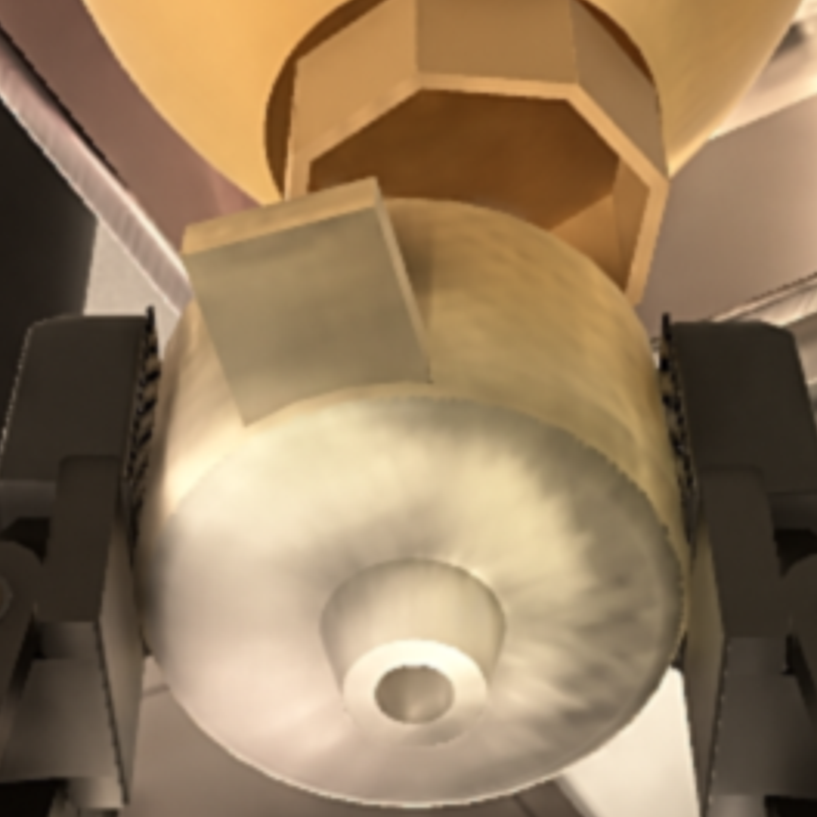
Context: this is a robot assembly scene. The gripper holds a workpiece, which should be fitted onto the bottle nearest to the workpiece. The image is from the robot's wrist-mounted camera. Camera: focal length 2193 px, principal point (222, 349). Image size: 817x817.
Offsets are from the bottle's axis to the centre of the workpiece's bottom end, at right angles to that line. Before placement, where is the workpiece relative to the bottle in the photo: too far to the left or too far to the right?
It's too far to the left.
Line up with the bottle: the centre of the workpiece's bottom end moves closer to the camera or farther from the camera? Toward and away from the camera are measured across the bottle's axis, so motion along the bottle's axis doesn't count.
closer
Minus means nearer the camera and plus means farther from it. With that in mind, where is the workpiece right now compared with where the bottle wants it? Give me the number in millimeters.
+1.9 mm
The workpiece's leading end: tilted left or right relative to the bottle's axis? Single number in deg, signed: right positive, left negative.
-1
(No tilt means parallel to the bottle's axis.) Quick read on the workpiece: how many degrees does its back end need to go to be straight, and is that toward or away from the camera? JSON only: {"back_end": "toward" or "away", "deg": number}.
{"back_end": "away", "deg": 8}
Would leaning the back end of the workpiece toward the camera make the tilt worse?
Yes
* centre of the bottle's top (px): (470, 230)
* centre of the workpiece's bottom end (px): (405, 407)
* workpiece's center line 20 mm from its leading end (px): (412, 585)
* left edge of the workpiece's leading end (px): (156, 417)
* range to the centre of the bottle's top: 17.5 cm
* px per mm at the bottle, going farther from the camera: 9.8
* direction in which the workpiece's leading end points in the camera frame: [0.05, -0.57, 0.82]
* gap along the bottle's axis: 18.1 mm
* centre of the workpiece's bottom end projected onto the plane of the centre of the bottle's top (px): (403, 250)
